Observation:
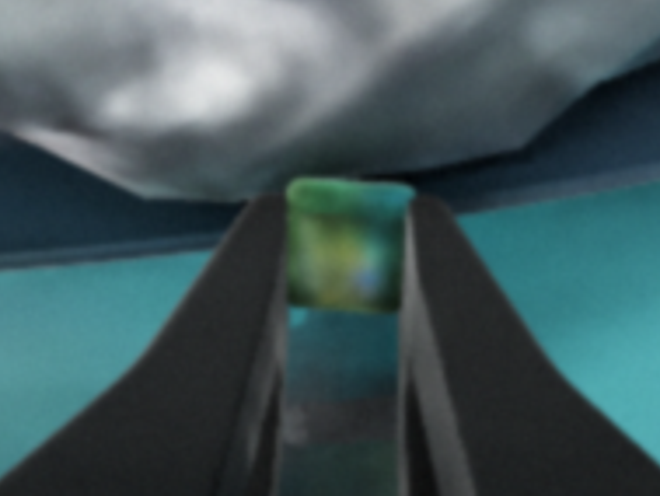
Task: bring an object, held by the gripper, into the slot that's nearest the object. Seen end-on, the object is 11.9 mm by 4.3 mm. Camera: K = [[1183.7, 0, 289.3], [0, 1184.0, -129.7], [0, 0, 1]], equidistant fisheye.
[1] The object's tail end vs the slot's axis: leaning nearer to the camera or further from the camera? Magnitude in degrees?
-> 2° nearer
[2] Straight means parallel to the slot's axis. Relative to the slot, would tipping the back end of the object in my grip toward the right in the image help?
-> No
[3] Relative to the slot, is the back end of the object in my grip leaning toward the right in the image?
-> Yes
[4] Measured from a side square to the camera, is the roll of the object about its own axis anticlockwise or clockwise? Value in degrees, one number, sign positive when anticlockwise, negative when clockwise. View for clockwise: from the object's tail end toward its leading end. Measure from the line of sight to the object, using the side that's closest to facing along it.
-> 2
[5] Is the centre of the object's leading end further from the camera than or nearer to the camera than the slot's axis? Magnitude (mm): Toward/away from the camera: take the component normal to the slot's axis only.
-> 4 mm further
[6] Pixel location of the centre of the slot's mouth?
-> (350, 420)
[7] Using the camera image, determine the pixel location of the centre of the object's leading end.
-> (343, 303)
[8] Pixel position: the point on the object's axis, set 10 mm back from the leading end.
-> (350, 220)
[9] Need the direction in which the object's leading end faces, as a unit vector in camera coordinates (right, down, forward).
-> [-0.04, 0.94, 0.34]
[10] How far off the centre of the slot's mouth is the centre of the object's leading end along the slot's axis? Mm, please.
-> 13 mm
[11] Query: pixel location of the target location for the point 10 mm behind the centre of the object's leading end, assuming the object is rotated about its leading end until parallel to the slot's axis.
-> (329, 221)
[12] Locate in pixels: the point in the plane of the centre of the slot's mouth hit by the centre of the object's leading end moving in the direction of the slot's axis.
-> (358, 393)
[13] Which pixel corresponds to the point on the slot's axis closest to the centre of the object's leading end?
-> (334, 329)
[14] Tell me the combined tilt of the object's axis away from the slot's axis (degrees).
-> 11
